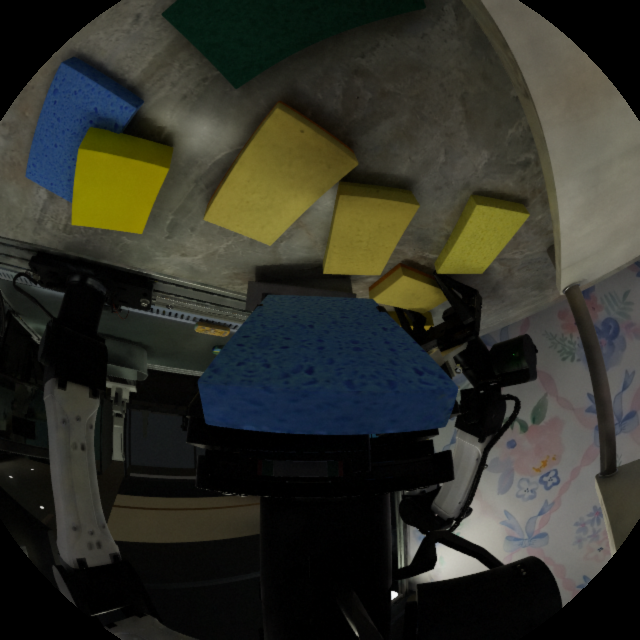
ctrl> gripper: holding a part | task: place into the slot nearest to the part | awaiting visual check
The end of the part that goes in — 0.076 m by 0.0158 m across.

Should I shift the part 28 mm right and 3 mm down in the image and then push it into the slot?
No. That move goes the wrong way. Tilt the part's tail end 11° up in the image, pivoting on its leading end. Turn it 5° clockwise, as seen from its tail end. Move the part 28 mm left and 3 mm down in the image. Then slide it straight in.

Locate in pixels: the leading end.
(320, 306)

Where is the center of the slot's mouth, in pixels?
(294, 304)

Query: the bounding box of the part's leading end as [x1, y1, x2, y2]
[267, 294, 373, 319]

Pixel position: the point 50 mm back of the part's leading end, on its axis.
(322, 329)

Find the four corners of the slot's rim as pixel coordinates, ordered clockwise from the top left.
(262, 292), (330, 300), (328, 316), (260, 307)

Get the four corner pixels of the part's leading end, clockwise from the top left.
(267, 294), (373, 298), (371, 319), (267, 315)

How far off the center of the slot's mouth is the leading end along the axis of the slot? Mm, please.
Hard to tell when looking along the axis: probably 85 to 116 mm. A side view would help.

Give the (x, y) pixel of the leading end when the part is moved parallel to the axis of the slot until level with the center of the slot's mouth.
(319, 301)

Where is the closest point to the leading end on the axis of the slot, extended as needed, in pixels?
(281, 310)

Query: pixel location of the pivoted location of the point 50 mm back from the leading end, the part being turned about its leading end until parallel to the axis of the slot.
(321, 312)
